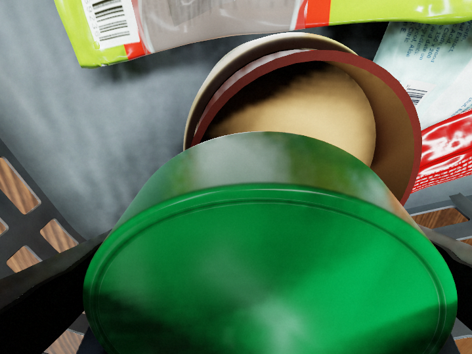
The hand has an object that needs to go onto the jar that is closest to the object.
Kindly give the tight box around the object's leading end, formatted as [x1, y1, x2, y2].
[126, 131, 401, 342]

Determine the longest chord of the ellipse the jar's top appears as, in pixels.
251 px

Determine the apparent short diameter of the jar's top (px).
207 px

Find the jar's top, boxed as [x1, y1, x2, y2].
[185, 49, 421, 273]

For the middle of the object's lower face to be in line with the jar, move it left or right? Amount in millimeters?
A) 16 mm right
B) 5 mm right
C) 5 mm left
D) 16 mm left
A

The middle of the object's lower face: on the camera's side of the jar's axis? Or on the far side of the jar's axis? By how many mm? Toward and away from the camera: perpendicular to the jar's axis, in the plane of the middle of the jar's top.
Far side, 10 mm

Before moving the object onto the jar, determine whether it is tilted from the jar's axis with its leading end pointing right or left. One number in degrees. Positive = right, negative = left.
+6

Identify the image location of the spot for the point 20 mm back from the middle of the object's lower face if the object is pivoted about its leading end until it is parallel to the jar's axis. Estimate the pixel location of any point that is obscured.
[268, 339]

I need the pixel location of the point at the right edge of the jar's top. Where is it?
[423, 150]

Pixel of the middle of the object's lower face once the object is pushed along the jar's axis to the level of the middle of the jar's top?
[253, 238]

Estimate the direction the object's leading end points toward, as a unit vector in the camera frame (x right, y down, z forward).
[0.07, -0.60, 0.79]

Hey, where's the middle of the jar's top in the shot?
[300, 190]

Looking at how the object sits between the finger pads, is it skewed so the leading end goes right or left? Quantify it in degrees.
0 degrees

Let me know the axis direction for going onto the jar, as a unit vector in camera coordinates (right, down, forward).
[-0.03, -0.59, 0.81]

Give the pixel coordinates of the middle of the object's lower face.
[257, 268]

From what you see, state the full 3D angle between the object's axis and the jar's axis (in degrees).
6 degrees
